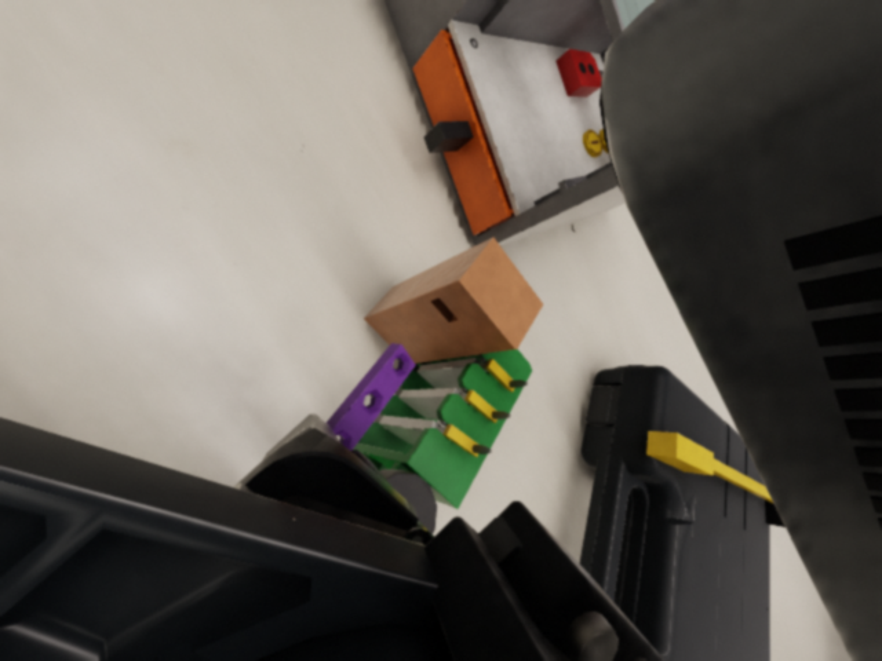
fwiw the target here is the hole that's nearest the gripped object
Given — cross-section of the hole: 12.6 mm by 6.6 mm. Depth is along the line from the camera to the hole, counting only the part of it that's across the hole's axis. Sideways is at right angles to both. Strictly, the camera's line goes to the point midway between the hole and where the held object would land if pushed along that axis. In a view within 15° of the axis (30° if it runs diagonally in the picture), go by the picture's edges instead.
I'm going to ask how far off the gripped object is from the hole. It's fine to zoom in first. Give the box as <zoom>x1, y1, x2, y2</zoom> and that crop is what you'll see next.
<zoom>310, 280, 490, 460</zoom>
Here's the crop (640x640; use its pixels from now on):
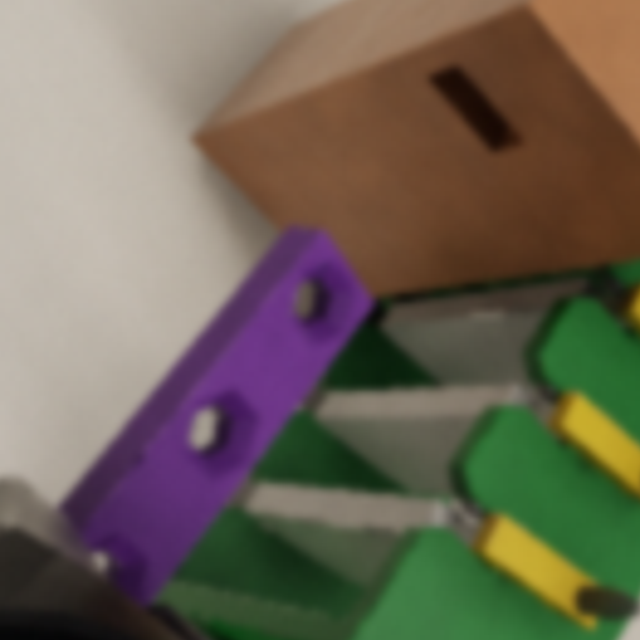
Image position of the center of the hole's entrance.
(475, 109)
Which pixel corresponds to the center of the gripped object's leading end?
(333, 263)
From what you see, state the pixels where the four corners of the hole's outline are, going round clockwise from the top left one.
(426, 76), (458, 64), (526, 143), (492, 152)
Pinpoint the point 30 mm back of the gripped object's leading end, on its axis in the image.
(164, 479)
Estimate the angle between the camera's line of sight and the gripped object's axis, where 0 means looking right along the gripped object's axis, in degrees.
65 degrees
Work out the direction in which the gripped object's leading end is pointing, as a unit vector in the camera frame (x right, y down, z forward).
[0.51, -0.69, 0.51]
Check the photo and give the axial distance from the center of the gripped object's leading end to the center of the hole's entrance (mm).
25.0 mm
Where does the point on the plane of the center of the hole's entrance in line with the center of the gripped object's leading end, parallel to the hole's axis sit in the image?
(451, 113)
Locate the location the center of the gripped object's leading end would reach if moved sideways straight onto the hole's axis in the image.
(357, 263)
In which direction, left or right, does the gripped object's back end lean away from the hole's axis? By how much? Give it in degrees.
0 degrees
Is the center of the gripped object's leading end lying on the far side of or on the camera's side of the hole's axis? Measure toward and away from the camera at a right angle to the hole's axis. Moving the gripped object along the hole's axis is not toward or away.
far side
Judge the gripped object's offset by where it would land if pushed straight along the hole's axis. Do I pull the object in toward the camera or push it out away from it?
Pull it in toward the camera, 4.0 mm.
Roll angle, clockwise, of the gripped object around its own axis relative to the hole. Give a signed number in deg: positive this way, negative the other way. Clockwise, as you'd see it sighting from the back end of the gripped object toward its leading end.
17
